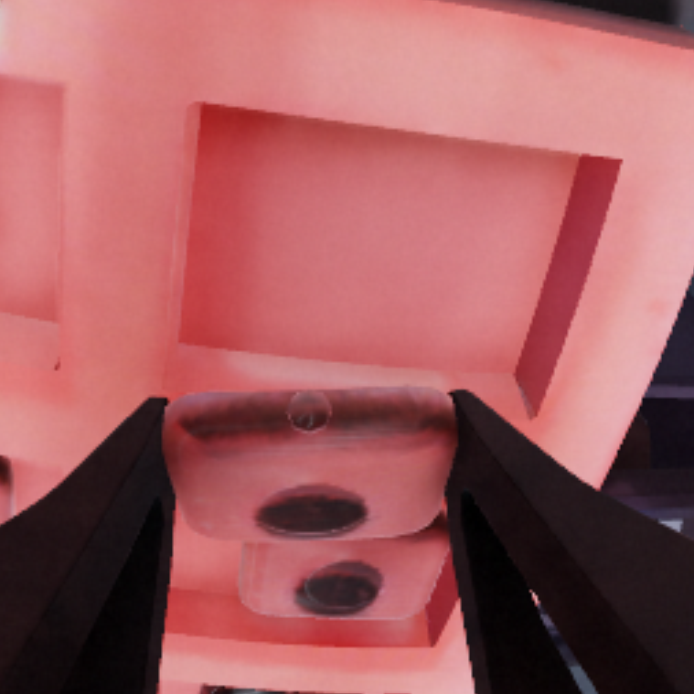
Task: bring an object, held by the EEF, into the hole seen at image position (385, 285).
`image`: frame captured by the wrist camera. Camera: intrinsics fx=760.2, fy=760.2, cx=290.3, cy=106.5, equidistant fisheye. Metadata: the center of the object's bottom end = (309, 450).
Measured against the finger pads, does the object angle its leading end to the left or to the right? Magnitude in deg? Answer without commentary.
0°
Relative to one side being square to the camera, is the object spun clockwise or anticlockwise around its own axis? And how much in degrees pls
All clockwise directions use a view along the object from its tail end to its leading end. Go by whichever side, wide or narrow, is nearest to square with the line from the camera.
0°
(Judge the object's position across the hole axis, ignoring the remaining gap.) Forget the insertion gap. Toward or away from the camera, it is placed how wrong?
Too far away from the camera
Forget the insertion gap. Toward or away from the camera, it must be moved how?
Toward the camera
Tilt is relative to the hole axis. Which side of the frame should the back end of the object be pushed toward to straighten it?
Right
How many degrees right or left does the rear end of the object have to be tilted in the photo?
2° right.
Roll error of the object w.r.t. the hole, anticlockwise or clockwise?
Anticlockwise
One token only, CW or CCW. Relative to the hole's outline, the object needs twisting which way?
CW
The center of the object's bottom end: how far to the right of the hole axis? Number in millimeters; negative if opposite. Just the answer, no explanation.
-13.9
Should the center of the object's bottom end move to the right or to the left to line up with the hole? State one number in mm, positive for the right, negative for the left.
+13.9
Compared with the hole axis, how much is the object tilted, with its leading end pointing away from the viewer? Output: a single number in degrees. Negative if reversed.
-16
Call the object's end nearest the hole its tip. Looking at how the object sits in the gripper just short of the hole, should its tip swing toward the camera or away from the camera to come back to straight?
Its tip should swing 16° away from the camera.
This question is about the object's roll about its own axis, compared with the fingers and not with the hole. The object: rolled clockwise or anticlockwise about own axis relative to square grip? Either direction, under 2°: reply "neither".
neither
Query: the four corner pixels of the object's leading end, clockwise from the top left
(156, 385), (459, 376), (431, 494), (188, 501)
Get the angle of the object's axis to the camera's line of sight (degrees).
59°
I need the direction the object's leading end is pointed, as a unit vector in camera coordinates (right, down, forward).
[-0.01, -0.54, 0.84]
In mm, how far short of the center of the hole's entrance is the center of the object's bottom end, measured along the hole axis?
7.5 mm
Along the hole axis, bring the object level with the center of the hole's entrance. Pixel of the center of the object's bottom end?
(308, 419)
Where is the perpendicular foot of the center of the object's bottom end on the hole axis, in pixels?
(391, 313)
